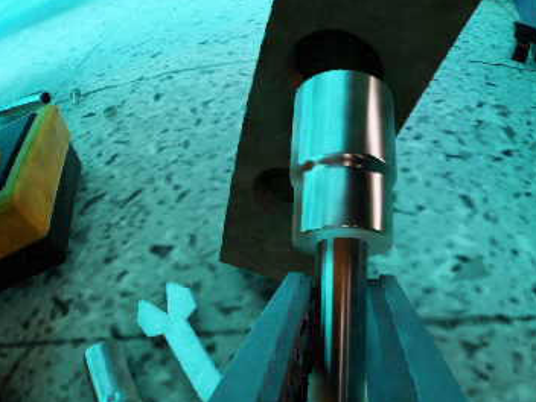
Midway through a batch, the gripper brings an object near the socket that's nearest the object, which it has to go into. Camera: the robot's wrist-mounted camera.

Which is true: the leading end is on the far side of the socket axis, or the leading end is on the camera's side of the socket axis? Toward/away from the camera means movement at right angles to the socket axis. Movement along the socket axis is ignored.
far side

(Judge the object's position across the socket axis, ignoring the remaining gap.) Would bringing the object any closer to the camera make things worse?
No
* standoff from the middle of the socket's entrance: 10 mm
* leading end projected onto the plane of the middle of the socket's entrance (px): (349, 84)
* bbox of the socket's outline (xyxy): [285, 28, 384, 114]
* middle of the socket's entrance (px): (333, 73)

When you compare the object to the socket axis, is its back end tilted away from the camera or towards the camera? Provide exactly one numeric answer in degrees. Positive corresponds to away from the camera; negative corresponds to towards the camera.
18.4
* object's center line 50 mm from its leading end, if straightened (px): (298, 233)
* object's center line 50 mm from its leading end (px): (342, 278)
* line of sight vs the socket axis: 27.9°

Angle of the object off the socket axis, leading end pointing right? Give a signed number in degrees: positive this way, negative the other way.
-15.4

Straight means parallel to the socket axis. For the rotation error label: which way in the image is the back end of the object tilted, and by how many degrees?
Right, 15.4°
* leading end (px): (344, 100)
